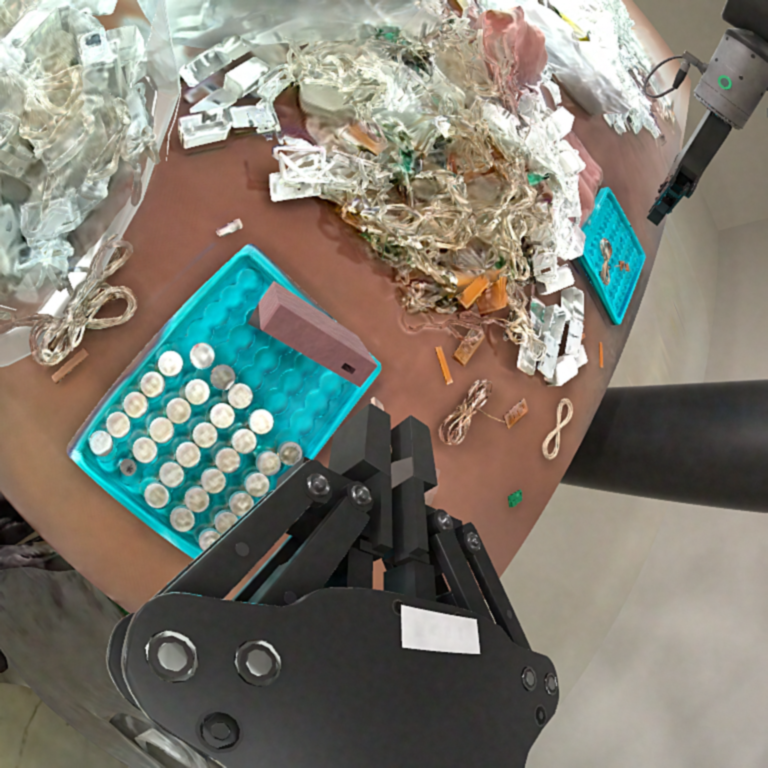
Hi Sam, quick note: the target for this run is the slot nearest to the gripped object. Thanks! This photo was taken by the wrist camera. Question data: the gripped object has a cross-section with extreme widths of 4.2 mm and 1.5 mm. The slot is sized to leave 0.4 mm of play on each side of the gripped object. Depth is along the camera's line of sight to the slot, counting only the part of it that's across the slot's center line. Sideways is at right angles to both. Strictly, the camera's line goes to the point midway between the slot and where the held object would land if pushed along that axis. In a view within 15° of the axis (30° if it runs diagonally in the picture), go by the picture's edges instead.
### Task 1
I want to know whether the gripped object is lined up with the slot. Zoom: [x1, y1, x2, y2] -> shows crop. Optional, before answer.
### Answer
[310, 320, 410, 420]
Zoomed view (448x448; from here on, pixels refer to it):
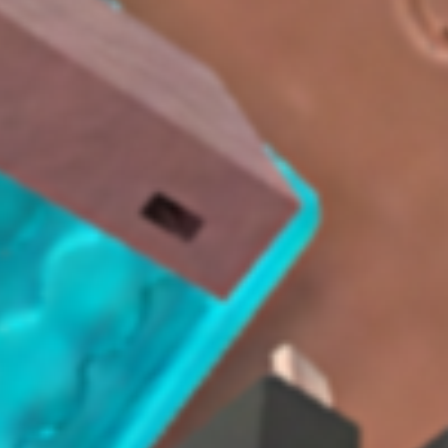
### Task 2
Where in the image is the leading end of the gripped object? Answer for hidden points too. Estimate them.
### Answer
(299,366)
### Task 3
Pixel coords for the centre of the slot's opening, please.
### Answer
(172,217)
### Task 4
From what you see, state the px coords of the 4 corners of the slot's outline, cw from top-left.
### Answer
(156,190), (206,221), (188,244), (138,214)
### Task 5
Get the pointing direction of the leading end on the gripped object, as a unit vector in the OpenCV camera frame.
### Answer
[-0.12, -0.53, 0.84]
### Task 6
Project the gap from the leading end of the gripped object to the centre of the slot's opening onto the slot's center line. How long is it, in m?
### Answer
0.020 m
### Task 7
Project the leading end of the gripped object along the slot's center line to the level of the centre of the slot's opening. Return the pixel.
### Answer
(219,227)
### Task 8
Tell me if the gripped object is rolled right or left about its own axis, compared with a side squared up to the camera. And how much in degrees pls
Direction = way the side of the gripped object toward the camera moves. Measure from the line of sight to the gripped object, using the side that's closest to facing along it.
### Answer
Left, 31°
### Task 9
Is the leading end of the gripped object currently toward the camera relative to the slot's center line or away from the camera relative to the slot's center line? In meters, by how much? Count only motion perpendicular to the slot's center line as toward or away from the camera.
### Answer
Away, 0.003 m
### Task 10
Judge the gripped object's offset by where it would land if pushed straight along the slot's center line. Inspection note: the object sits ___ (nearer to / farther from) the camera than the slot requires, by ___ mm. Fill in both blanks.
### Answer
Farther from, 3 mm
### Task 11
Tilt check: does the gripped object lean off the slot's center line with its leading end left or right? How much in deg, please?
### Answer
Can't tell exactly from this view: somewhere between 11° left and 25° right. I'd look again from closer, or from another side.
